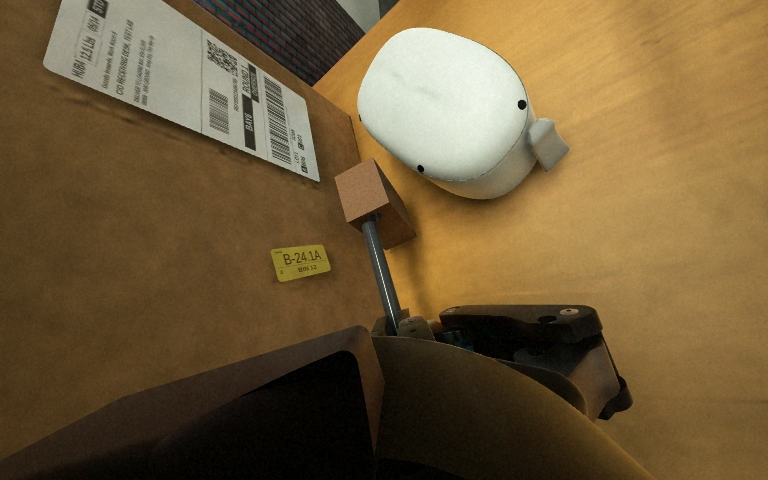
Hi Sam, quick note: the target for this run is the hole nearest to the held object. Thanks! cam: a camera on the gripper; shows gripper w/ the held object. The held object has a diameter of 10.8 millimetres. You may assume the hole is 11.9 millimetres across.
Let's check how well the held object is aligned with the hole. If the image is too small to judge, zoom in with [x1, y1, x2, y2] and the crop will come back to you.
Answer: [320, 190, 420, 290]
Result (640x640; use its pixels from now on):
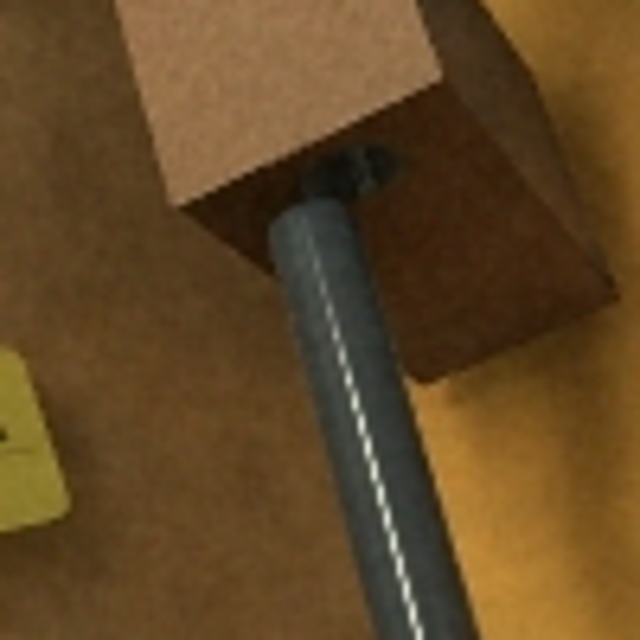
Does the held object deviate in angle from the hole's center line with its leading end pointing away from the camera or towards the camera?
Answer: away
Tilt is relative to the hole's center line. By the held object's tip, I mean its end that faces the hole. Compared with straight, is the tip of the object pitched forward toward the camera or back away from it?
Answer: The tip is pitched back away from the camera.
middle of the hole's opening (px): [351, 176]
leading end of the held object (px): [309, 219]
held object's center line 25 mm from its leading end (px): [360, 399]
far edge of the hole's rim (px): [357, 198]
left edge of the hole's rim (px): [303, 191]
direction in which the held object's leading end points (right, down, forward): [-0.26, -0.85, 0.46]
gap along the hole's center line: 2.7 mm
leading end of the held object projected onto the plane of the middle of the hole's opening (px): [303, 200]
